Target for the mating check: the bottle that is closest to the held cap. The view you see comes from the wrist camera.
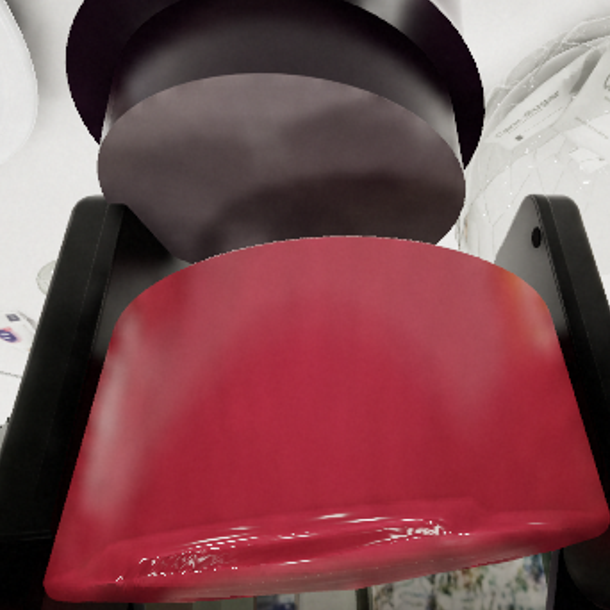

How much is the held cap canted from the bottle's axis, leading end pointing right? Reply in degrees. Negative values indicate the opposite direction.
2
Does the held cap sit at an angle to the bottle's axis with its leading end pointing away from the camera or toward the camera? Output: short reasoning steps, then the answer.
If it were straight, the held cap would be seen about 76° from end-on
It's seen about 65° from end-on
Its tail end leans 76 - 65 = 11° toward the camera, so its leading end points away from the camera
So: away
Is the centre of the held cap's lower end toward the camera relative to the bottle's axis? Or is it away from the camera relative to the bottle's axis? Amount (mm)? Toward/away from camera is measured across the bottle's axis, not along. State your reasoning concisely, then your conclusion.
Leading end at (349, 368), bottle at (299, 213)
Gap along the axis ≈ 18.9 mm
Pushed straight on, it lands at (343, 234)
Its miss has a component of 21.0 px away from the camera
Scale that way ≈ 4.02 px/mm
Offset = 21.0 / 4.02 = 5.2 mm
So: 5.2 mm away
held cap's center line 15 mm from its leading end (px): (353, 498)
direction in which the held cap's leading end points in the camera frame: [-0.11, -0.83, 0.54]
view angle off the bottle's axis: 57°
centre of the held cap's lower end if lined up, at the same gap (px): (301, 359)
